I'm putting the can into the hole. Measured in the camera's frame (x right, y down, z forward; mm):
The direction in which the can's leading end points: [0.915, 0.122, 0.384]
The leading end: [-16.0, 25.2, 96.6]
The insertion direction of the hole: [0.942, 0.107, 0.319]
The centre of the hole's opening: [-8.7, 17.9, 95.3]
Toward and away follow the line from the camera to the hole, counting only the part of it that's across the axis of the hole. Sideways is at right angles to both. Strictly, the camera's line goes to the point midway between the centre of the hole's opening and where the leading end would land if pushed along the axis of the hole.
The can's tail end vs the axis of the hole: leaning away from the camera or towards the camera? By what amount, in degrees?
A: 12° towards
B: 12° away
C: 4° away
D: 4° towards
D

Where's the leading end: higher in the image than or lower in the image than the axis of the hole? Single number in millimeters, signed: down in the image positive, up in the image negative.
7.1

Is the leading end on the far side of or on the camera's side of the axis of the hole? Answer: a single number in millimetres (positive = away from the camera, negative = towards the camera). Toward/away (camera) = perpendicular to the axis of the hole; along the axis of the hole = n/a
5.1
